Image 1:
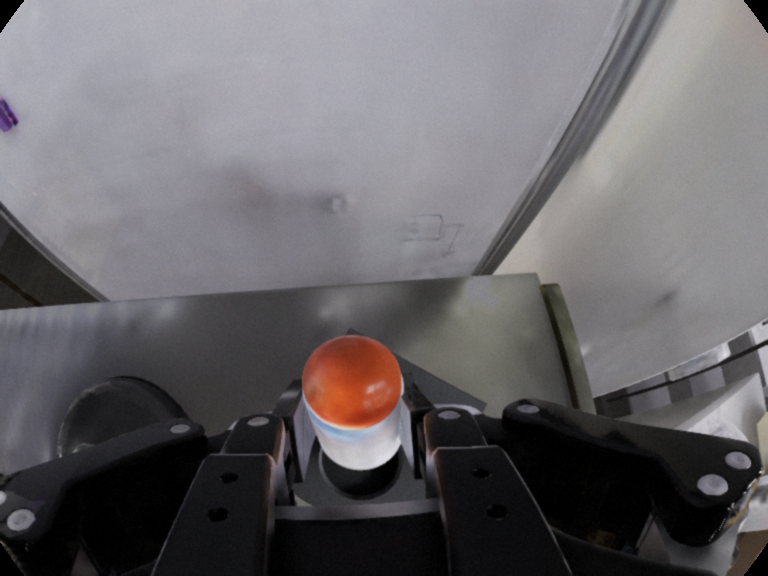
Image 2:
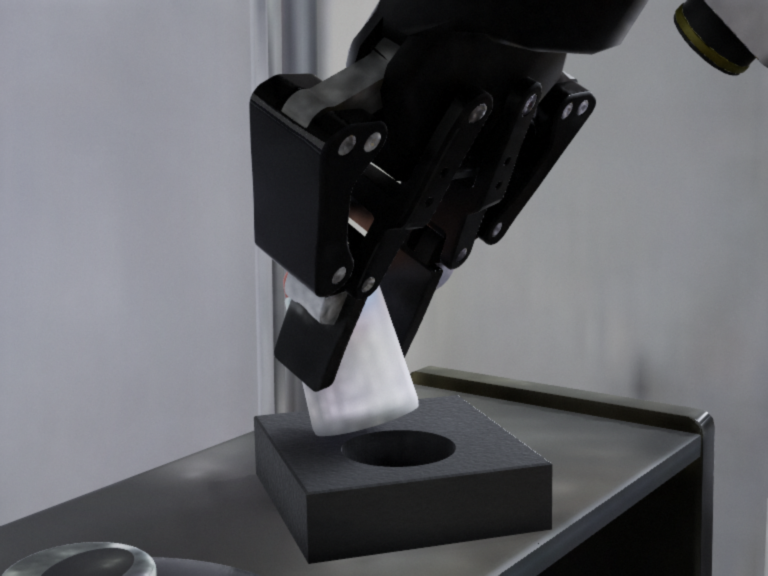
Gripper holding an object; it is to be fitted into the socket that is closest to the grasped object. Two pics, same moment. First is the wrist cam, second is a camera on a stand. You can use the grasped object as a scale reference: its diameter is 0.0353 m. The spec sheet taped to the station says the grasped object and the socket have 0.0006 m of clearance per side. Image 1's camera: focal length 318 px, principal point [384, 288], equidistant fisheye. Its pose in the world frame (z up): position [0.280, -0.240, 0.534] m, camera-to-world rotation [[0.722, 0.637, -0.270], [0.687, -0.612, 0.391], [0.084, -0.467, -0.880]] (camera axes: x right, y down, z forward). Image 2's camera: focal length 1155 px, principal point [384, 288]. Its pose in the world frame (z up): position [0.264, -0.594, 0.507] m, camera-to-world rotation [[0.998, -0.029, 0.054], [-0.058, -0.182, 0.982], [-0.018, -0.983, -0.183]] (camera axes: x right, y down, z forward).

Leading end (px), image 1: [360, 431]
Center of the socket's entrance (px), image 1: [360, 460]
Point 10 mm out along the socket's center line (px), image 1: [361, 462]
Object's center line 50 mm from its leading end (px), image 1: [351, 376]
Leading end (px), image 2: [367, 420]
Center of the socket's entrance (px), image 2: [398, 447]
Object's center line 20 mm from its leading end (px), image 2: [350, 361]
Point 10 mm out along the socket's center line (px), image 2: [397, 417]
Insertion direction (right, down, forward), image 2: [0.02, 0.98, 0.18]
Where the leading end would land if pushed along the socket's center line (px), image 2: [367, 439]
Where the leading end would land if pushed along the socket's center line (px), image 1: [360, 431]
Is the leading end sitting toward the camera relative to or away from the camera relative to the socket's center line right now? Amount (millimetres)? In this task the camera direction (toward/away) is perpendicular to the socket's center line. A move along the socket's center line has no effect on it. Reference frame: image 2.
Away, 8.8 mm
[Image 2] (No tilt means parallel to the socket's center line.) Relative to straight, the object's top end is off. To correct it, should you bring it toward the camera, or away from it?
toward
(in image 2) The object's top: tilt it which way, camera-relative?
Toward the camera.
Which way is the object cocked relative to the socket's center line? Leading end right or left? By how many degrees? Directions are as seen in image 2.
Right, 14 degrees
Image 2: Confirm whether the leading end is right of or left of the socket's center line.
Left
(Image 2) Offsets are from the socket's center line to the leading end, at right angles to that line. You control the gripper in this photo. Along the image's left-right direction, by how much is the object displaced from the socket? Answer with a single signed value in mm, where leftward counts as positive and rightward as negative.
+9.8 mm
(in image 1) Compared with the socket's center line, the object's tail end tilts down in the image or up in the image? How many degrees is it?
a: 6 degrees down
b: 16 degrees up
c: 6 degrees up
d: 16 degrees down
b
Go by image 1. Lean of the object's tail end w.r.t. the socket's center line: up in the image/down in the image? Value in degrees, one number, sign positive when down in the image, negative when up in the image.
-16
